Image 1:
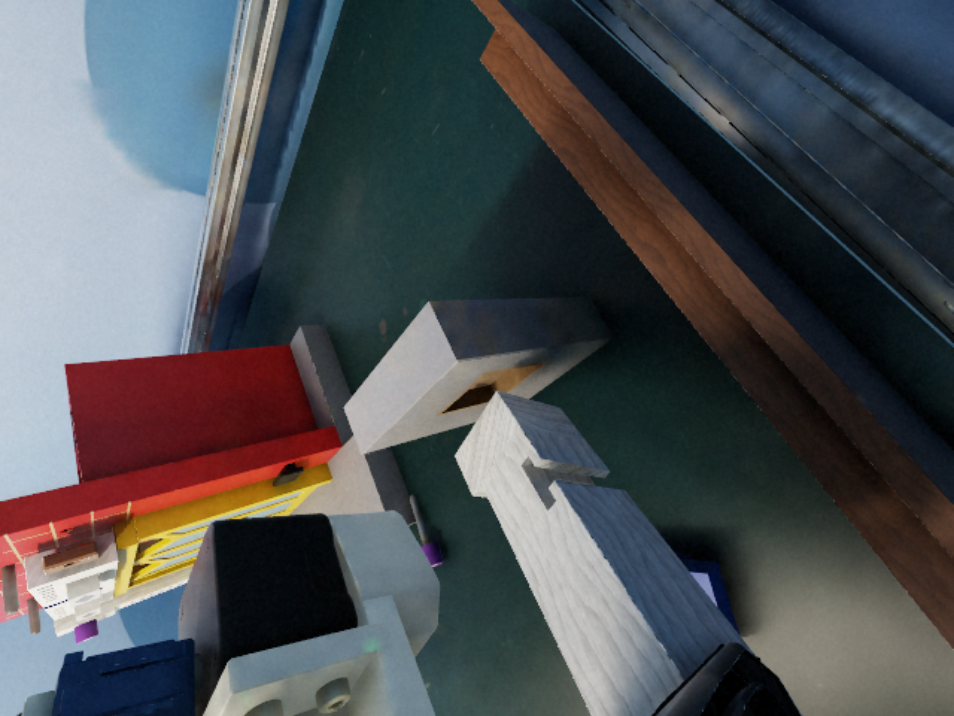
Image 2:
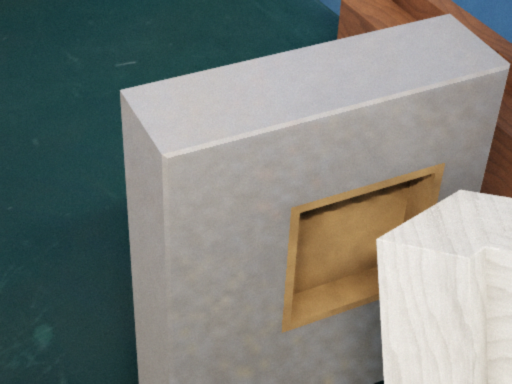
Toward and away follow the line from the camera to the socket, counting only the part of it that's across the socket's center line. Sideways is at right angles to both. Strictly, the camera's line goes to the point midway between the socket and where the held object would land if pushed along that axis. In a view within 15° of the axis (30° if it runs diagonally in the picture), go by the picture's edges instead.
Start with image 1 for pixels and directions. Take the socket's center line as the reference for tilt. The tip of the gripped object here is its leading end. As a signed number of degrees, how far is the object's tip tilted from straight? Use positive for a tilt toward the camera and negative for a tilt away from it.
-32°

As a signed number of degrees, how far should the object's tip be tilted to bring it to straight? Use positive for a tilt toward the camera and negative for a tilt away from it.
+32°

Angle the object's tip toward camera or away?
toward

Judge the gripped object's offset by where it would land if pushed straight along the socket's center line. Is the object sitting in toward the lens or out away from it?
in

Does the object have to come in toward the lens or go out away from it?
out

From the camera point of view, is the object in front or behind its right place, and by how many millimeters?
In front, 8 mm

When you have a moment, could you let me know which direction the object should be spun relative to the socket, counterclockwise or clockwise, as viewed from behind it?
Counterclockwise

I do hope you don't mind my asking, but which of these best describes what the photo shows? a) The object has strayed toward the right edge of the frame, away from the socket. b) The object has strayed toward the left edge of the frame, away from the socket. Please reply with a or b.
b

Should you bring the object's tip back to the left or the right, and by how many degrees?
The right, 4°

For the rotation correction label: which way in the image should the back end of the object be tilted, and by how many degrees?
Left, 4°
